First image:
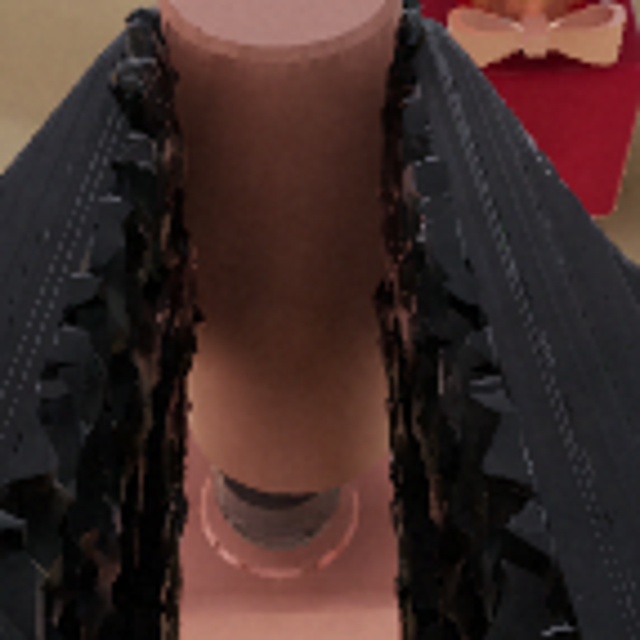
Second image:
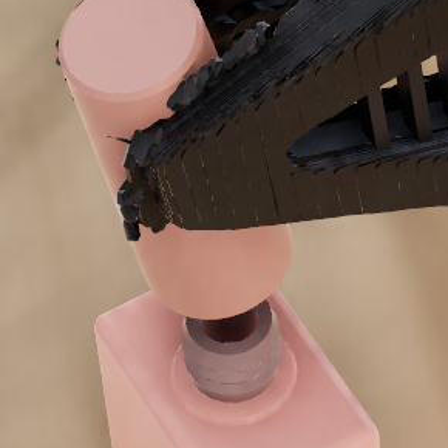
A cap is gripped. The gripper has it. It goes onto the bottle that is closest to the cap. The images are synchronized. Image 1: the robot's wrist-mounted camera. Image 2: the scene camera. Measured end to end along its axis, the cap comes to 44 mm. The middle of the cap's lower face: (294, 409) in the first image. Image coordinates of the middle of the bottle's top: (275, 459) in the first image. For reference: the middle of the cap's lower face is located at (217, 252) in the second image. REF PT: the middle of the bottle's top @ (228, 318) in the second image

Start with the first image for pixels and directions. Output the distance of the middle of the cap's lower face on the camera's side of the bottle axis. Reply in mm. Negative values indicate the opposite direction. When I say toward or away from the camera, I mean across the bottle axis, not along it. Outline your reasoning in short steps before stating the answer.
The first image: bottom at (294, 409), bottle at (275, 459)
The second image: bottom at (217, 252), bottle at (228, 318)
Let g be the gap along the axis, d the offset away from the first image's camera, and s the offset to the right in the first image
s ≈ 2.0 mm
In the first image it looks 4.1 mm out along the axis: 0.43 g + 0.9 d - 0.02 s = 4.1
In the second image it looks 7.5 mm out along the axis: 0.57 g - 0.37 d + 0.73 s = 7.5
Solving: g = 10.4 mm, d = -0.4 mm
So: +0.4

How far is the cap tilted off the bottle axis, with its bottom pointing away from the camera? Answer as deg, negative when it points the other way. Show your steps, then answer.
If it were straight, the cap would be seen about 27° from end-on
It's seen about 37° from end-on
Its top leans 37 - 27 = 10° farther from the camera, so its bottom points closer to the camera
So: -10

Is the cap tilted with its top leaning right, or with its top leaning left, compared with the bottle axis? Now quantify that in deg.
right, 1 deg
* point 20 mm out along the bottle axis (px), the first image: (265, 351)
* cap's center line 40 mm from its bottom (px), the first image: (280, 28)
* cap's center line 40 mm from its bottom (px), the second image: (137, 57)
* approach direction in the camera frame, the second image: [0.08, 0.62, 0.78]
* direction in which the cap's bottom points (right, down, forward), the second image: [0.23, 0.55, 0.80]
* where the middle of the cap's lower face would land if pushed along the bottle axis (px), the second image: (222, 305)
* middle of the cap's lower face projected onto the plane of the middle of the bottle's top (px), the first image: (298, 461)
